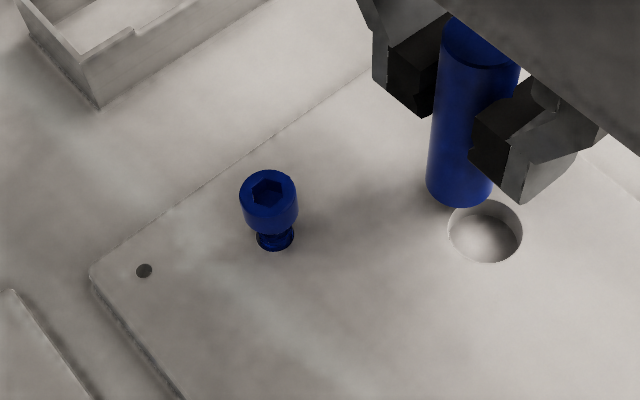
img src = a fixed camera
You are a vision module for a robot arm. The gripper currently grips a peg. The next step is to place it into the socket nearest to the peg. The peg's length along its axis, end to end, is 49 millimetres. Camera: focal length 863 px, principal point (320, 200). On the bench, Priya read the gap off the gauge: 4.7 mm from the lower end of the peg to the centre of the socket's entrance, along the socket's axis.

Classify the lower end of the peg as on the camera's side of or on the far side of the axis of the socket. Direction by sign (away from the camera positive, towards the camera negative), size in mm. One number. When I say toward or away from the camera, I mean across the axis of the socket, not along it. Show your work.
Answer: Leading end at (459, 180), socket at (485, 230)
Gap along the axis ≈ 4.7 mm
Pushed straight in, it lands at (457, 191)
Its miss has a component of 33.5 px away from the camera
Scale that way ≈ 3.59 px/mm
Offset = 33.5 / 3.59 = 9.3 mm
Answer: +9.3
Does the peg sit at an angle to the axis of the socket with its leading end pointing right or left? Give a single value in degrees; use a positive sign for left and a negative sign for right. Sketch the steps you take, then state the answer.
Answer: Leading end at (459, 180)
30 mm back along its center line: (473, 99)
If it were straight, that would be at (470, 103)
The difference has a component of 2.1 px right
At about 4.87 px/mm, that's 2.1 / 4.87 = 0.4 mm
Its upper end leans asin(0.4 / 30) = 1° that way, so its leading end points left
Answer: +1
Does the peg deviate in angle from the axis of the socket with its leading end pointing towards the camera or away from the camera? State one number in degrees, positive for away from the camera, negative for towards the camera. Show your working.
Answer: If it were straight, the peg would be seen about 33° from end-on
It's seen about 35° from end-on
Its upper end leans 35 - 33 = 2° away from the camera, so its leading end points towards the camera
Answer: -2
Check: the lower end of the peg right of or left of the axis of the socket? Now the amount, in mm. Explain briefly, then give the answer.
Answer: Leading end at (459, 180), socket at (485, 230)
Gap along the axis ≈ 4.7 mm
Pushed straight in, it lands at (457, 191)
Its miss has a component of 33.9 px left
Scale that way ≈ 4.26 px/mm
Offset = 33.9 / 4.26 = 8.0 mm
Answer: 8.0 mm left
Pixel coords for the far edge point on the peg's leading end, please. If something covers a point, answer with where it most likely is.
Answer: (464, 153)
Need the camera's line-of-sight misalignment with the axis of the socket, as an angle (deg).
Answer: 30
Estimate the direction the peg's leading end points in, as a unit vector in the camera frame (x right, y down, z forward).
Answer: [0.04, 0.54, 0.84]
